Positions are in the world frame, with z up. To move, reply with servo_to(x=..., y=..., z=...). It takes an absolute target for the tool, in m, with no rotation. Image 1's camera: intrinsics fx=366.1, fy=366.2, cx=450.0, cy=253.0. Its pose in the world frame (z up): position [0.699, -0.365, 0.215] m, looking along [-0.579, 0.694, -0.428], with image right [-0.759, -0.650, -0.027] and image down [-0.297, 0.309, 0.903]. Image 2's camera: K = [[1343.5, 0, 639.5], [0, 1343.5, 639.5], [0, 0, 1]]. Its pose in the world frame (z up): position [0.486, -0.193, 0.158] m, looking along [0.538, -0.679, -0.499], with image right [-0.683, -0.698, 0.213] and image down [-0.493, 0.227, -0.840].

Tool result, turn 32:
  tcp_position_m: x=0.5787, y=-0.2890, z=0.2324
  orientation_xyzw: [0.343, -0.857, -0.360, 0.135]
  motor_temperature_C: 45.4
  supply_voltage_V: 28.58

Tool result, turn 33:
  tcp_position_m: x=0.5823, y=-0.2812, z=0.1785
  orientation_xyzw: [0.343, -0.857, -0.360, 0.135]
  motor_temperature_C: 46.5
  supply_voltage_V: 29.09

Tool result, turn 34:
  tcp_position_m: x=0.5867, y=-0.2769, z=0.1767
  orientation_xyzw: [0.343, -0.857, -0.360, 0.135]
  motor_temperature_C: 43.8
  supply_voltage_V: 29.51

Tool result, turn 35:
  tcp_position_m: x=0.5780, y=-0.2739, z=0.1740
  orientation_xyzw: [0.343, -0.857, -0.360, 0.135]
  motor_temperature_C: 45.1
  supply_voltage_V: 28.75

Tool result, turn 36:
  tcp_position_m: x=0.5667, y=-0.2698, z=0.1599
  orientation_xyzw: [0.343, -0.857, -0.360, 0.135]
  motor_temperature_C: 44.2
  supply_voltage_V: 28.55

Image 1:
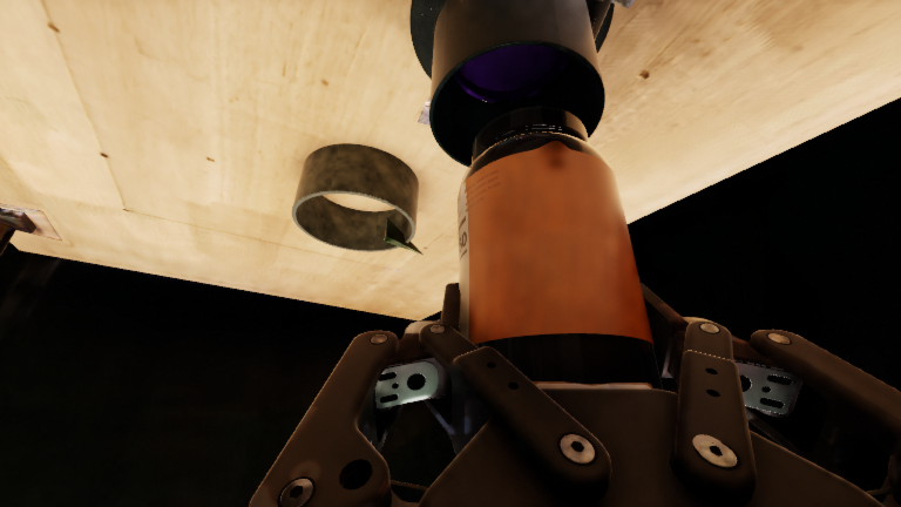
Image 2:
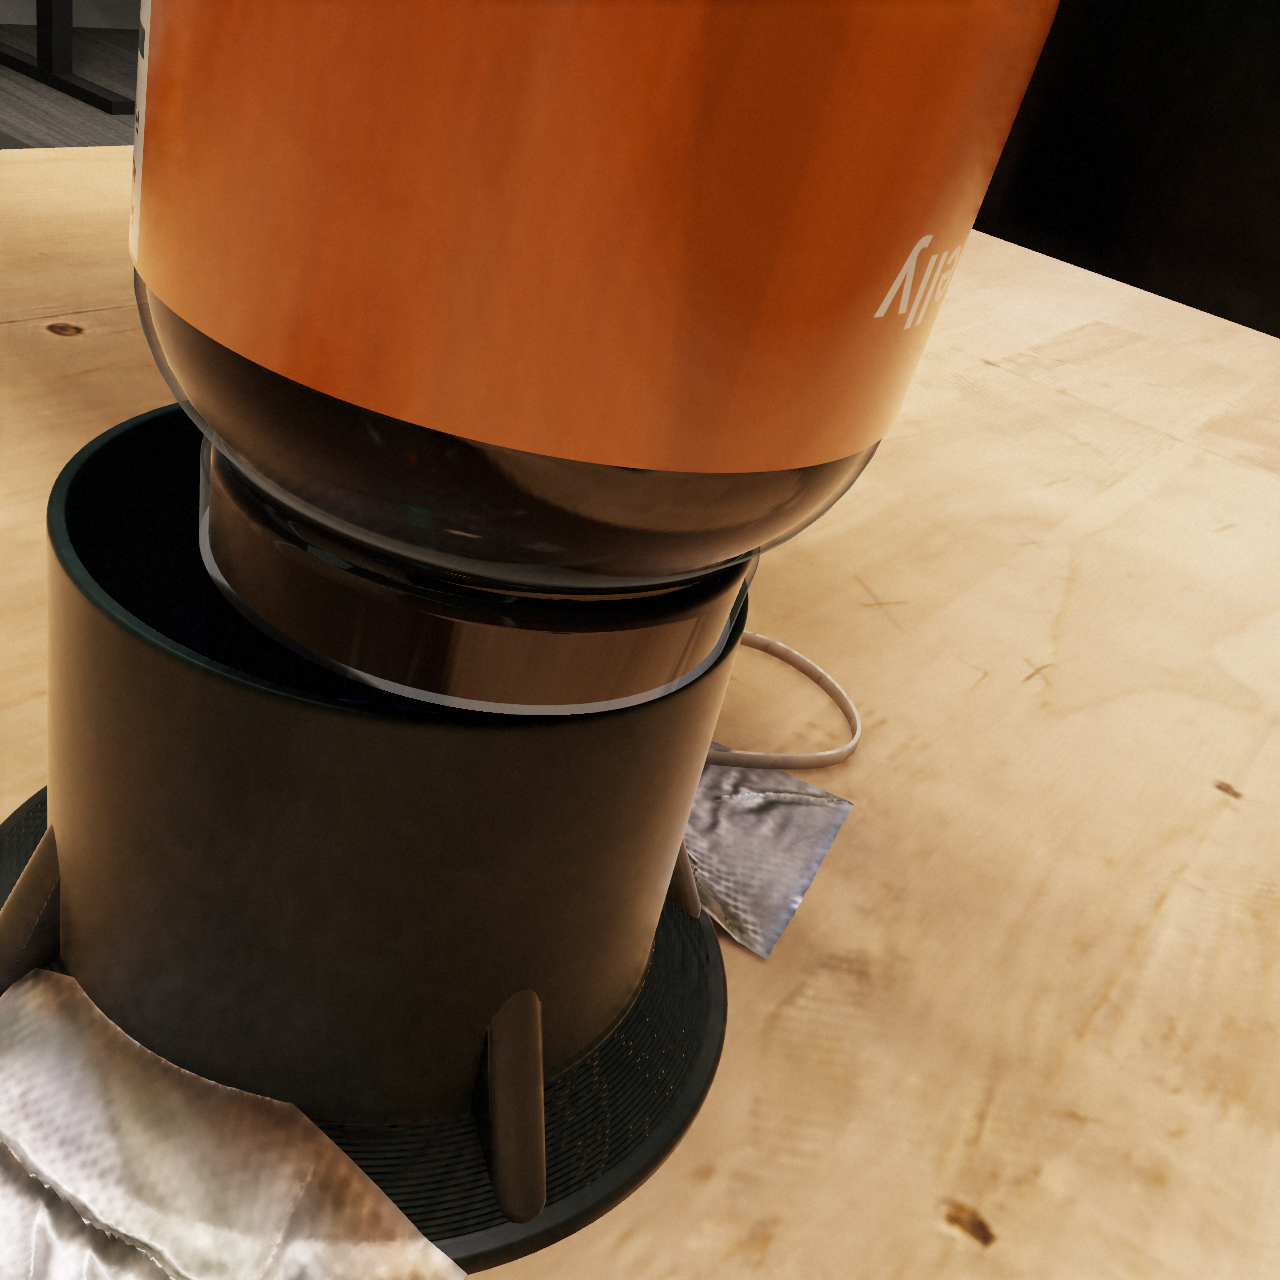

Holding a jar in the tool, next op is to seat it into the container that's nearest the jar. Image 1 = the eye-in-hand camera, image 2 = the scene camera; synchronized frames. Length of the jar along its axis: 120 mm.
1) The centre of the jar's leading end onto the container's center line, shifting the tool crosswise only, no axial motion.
servo_to(x=0.5827, y=-0.2748, z=0.1599)
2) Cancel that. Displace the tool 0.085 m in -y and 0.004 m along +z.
servo_to(x=0.5667, y=-0.3548, z=0.1639)
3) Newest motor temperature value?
44.2 C
